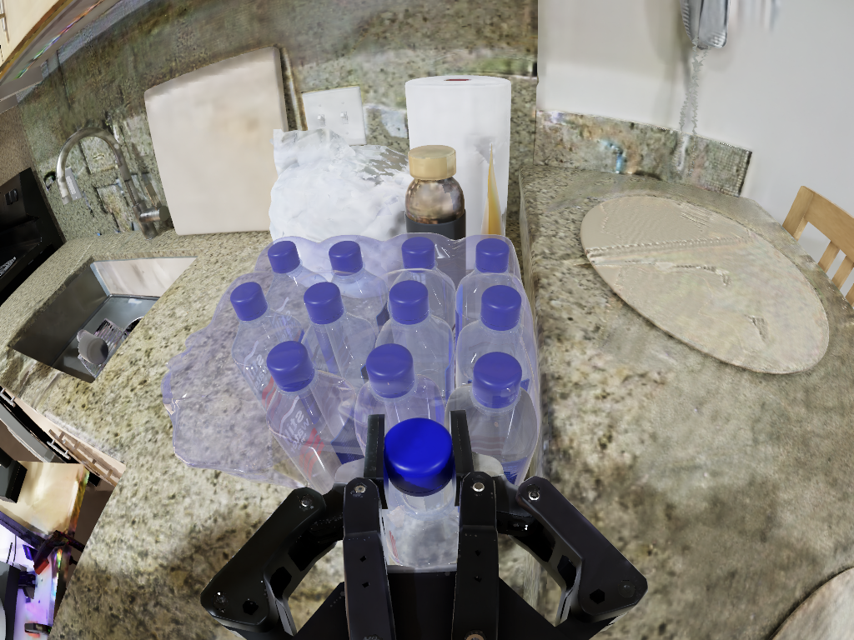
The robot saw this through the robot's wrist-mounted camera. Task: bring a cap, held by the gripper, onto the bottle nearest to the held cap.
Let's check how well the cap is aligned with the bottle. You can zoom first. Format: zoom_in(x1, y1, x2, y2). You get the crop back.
zoom_in(360, 420, 480, 540)
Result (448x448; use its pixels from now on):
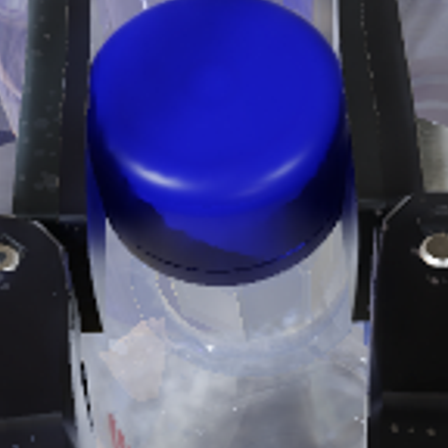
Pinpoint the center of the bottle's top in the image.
[243, 208]
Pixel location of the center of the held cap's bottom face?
[224, 178]
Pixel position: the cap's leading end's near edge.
[241, 286]
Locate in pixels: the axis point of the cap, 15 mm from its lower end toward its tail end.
[214, 110]
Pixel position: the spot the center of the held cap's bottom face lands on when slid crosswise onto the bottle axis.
[239, 178]
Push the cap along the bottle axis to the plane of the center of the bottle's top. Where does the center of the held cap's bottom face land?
[229, 209]
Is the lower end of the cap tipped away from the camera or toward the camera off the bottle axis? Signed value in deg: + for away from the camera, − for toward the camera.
-5.2
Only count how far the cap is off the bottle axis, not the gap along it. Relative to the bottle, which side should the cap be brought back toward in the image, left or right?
Right
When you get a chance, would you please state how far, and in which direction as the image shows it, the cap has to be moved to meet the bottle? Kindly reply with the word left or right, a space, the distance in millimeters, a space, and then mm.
right 1.7 mm
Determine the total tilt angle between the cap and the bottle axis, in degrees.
5.2
